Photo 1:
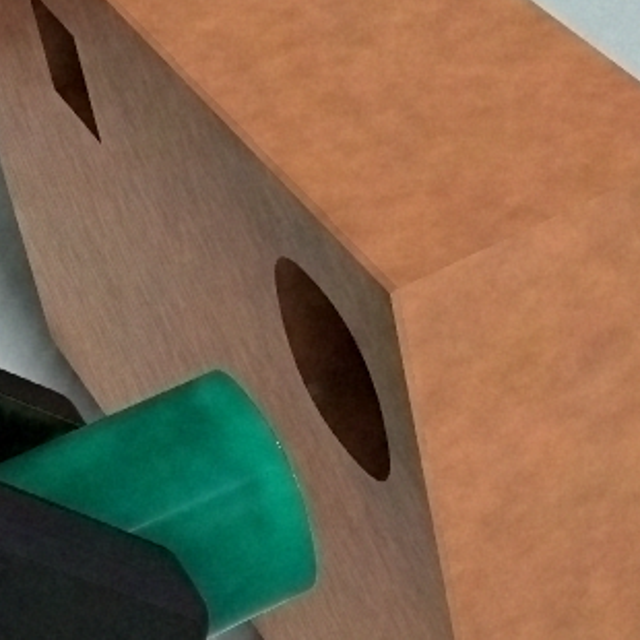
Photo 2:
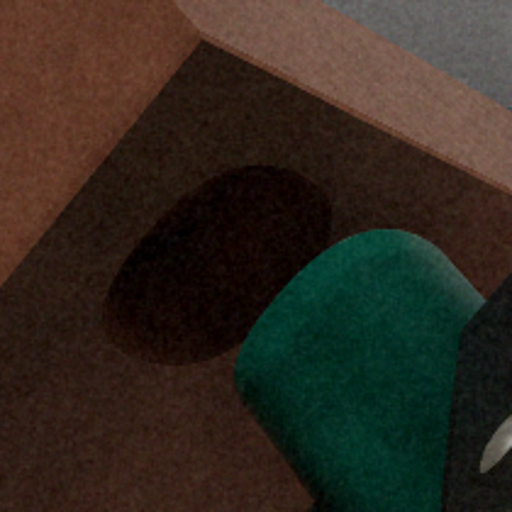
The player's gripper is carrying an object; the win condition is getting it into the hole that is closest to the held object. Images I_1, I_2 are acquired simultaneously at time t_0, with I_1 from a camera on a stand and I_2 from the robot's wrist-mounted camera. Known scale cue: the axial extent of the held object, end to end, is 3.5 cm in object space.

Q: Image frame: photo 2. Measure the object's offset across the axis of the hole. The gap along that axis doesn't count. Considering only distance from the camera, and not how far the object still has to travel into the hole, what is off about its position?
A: It is too far from the camera

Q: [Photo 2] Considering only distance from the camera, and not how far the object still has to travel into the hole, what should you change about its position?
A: Move it closer to the camera

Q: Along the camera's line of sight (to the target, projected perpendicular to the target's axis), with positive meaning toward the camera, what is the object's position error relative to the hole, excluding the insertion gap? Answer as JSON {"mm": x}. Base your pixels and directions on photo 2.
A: {"mm": -3.8}

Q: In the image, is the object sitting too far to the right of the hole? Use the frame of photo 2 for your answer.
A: Yes

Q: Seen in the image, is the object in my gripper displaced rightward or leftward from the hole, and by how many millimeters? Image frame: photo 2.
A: Rightward, 4.4 mm

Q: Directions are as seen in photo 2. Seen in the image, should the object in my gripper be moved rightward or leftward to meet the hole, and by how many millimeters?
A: Leftward, 4.4 mm
